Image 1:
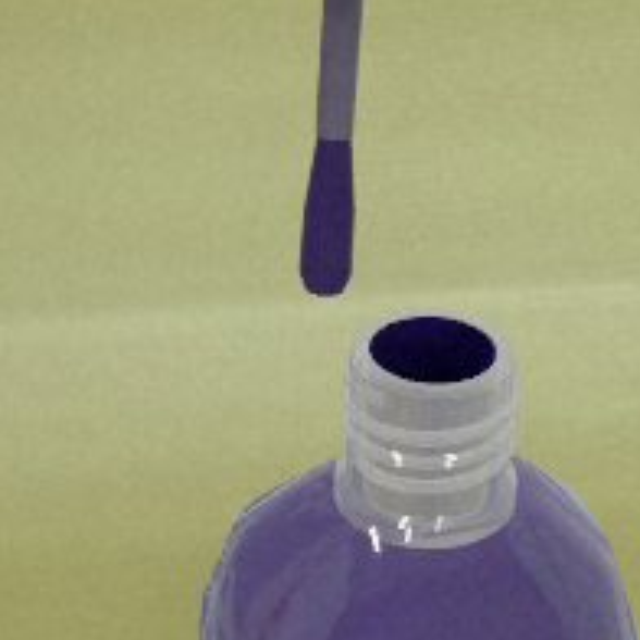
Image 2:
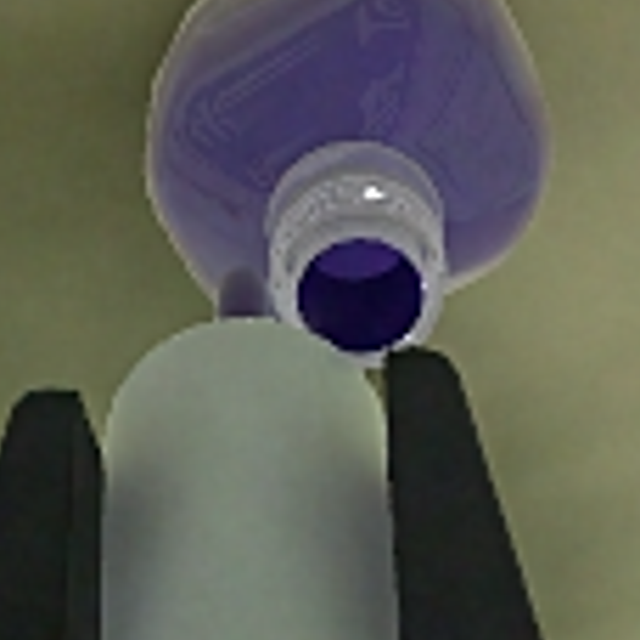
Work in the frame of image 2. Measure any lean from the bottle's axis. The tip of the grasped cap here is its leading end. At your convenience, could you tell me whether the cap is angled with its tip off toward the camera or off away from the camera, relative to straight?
Away
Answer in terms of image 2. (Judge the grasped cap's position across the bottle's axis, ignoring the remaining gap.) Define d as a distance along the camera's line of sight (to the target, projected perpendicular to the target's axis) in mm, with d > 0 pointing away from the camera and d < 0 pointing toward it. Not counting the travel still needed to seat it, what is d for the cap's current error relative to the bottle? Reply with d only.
-2.5
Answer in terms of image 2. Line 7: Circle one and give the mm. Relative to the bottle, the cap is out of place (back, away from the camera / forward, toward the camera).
Forward, toward the camera, 2.5 mm
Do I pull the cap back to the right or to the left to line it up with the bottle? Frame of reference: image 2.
right
